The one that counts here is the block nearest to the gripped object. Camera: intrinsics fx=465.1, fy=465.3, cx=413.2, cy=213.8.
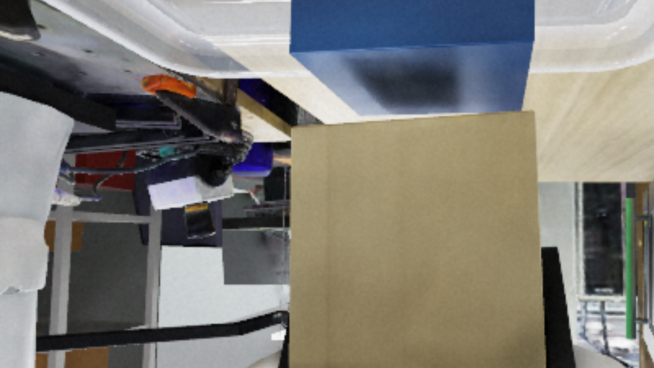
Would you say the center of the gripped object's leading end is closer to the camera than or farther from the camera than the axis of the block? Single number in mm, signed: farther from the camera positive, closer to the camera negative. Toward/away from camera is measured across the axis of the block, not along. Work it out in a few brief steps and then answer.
Leading end at [426, 147], block at [425, 88]
Gap along the axis ≈ 15.9 mm
Pushed straight on, it lands at [427, 86]
Its miss has a component of 1.8 px closer to the camera
Scale that way ≈ 1.24 px/mm
Offset = 1.8 / 1.24 = 1.5 mm
Answer: -1.5
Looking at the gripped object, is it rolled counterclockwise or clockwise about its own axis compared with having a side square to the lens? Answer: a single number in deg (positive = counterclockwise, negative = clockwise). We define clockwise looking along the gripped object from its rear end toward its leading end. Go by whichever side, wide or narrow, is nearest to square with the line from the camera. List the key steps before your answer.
Across its leading end, its midline runs from [332, 152] to [527, 141]
Square to the camera, that would run from [328, 149] to [525, 145]
So it's rolled about 8° counterclockwise
Answer: 8
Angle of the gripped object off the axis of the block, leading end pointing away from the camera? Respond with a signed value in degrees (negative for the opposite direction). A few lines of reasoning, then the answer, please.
Leading end at [426, 147]
50 mm back along its center line: [430, 346]
If it were straight, that would be at [422, 344]
The difference has a component of 2.0 px closer to the camera
At about 0.92 px/mm, that's 2.0 / 0.92 = 2.2 mm
Its rear end leans asin(2.2 / 50) = 3° that way, so its leading end points farther from the camera
Answer: 3
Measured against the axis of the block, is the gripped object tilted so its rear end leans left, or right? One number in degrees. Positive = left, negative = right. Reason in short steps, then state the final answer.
Leading end at [426, 147]
50 mm back along its center line: [430, 346]
If it were straight, that would be at [422, 344]
The difference has a component of 7.9 px right
At about 4.01 px/mm, that's 7.9 / 4.01 = 2.0 mm
Its rear end leans asin(2.0 / 50) = 2° that way, so its leading end points left
Answer: -2
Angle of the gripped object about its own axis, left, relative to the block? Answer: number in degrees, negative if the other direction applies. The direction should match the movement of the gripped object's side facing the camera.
0
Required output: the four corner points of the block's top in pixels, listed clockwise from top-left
[286, 53], [536, 40], [522, 112], [358, 116]
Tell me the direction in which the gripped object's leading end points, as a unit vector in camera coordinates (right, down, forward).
[-0.02, -1.00, 0.10]
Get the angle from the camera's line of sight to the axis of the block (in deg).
72
